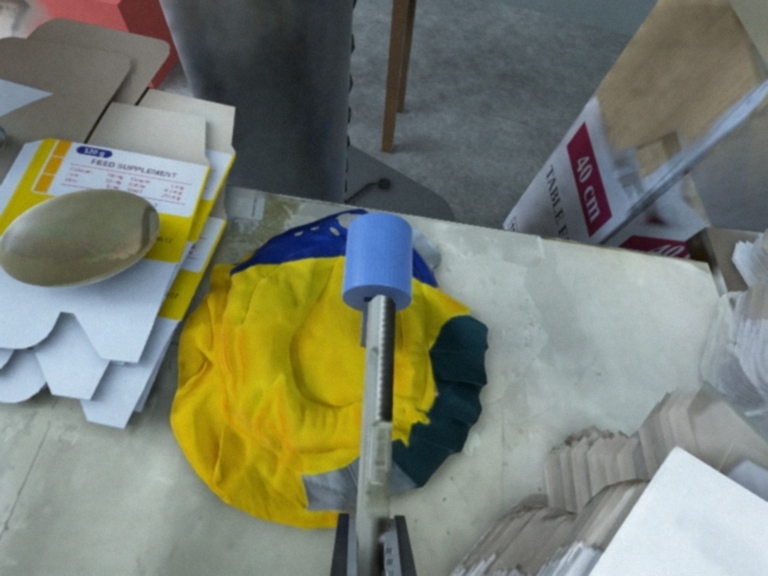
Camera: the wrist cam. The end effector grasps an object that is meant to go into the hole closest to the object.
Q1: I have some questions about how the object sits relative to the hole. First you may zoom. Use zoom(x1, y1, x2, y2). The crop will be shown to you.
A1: zoom(340, 260, 460, 380)
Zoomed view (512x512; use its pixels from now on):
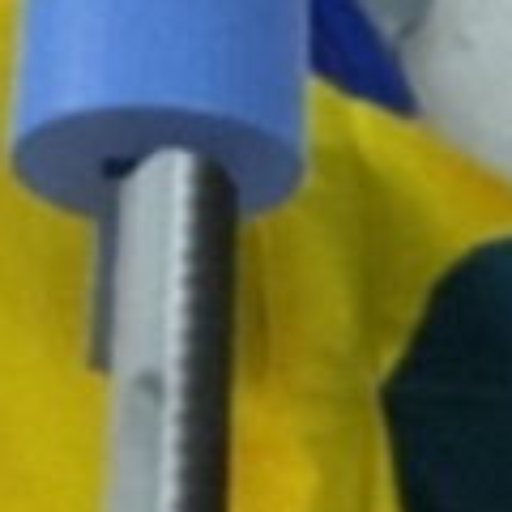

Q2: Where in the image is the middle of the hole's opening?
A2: (157, 171)

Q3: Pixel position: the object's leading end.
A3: (181, 159)

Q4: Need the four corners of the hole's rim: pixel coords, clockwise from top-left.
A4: (103, 157), (215, 166), (209, 185), (99, 176)

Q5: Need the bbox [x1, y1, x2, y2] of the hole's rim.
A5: [99, 157, 215, 185]

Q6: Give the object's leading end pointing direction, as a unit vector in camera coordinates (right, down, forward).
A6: [0.04, -0.92, 0.40]

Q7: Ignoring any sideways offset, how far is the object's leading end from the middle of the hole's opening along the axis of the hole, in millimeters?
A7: 2.2 mm

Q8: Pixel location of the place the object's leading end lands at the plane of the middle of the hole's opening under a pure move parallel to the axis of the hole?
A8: (182, 138)

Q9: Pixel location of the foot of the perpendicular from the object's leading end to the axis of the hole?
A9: (156, 192)

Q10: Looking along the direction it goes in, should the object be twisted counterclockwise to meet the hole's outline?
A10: Yes.

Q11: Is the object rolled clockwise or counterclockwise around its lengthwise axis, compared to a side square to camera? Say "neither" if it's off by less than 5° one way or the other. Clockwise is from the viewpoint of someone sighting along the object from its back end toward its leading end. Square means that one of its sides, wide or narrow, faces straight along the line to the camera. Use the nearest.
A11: clockwise

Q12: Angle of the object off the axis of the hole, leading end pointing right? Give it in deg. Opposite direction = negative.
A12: 0

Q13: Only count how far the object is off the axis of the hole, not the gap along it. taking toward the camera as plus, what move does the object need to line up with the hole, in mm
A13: -7.9 mm

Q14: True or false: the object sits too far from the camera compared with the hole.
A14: False
